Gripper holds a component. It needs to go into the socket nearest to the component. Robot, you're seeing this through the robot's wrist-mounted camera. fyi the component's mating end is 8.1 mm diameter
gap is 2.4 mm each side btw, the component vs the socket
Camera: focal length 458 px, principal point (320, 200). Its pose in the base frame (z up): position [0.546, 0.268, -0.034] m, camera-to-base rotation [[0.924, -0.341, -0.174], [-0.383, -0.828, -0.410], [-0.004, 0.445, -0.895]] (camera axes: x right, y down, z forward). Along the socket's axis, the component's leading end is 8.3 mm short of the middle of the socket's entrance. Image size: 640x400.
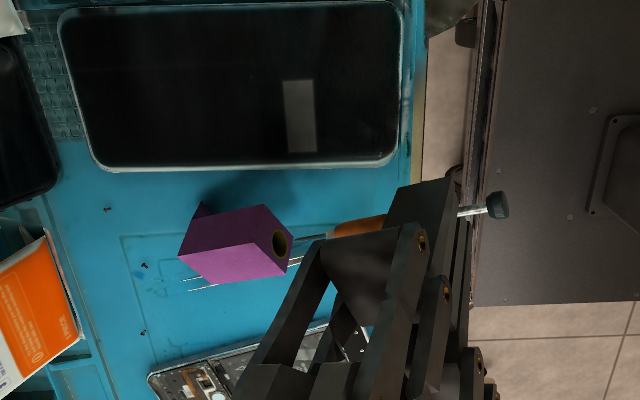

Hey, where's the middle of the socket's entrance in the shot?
(279, 244)
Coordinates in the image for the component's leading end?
(293, 240)
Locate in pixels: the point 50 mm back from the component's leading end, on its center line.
(386, 224)
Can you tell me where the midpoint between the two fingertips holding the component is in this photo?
(434, 213)
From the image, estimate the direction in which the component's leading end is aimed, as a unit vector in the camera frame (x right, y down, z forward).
[-0.83, 0.19, 0.53]
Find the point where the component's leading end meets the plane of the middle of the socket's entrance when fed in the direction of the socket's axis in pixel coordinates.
(279, 243)
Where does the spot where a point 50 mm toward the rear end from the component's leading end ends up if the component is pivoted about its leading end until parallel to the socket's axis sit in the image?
(390, 223)
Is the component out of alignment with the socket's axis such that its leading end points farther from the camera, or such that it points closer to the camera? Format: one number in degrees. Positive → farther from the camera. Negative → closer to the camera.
6
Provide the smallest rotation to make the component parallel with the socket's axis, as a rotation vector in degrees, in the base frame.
[1, 5, -3]
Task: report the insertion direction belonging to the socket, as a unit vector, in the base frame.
[-0.95, 0.00, -0.30]
